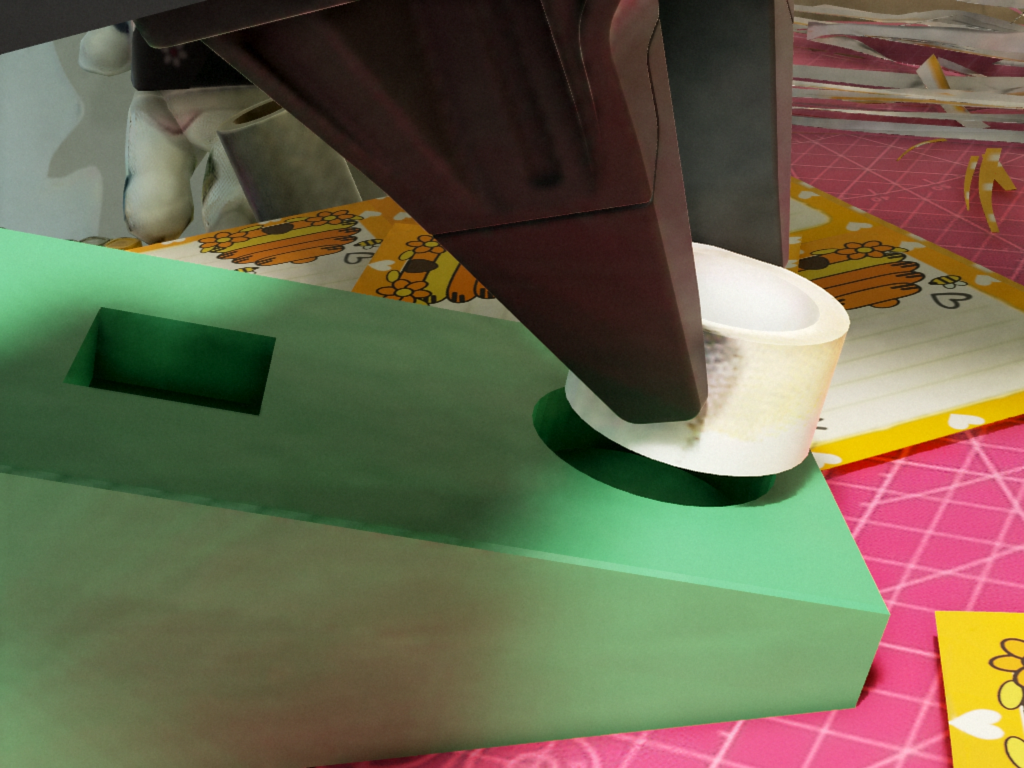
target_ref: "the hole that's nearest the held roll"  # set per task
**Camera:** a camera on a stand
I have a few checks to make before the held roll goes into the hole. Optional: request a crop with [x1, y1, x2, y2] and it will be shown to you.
[420, 160, 920, 660]
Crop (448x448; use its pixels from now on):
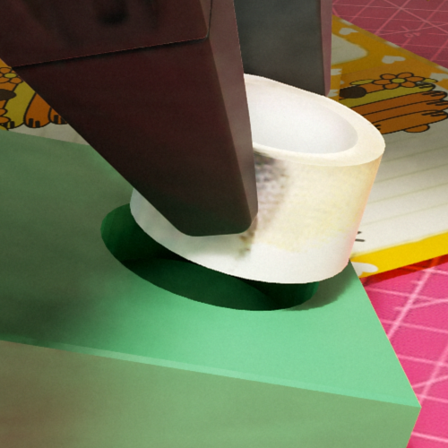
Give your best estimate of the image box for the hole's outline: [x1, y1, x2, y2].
[101, 200, 318, 310]
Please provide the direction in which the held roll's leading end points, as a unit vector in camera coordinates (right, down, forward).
[-0.20, 0.89, 0.41]
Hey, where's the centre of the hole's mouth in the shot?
[209, 251]
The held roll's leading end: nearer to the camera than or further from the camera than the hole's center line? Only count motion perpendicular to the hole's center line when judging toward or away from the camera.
Nearer
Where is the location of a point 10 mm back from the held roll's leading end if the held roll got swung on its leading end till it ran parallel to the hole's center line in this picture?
[256, 168]
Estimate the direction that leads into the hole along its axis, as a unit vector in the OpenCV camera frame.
[-0.21, 0.89, 0.41]
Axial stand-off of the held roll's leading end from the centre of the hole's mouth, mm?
6.1 mm
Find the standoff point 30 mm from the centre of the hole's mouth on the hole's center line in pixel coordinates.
[260, 75]
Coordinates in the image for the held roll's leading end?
[239, 226]
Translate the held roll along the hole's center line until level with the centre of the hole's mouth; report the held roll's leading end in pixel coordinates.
[229, 260]
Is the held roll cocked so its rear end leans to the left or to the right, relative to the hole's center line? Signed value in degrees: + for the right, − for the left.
-1
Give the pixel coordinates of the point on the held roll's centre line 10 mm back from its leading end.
[255, 168]
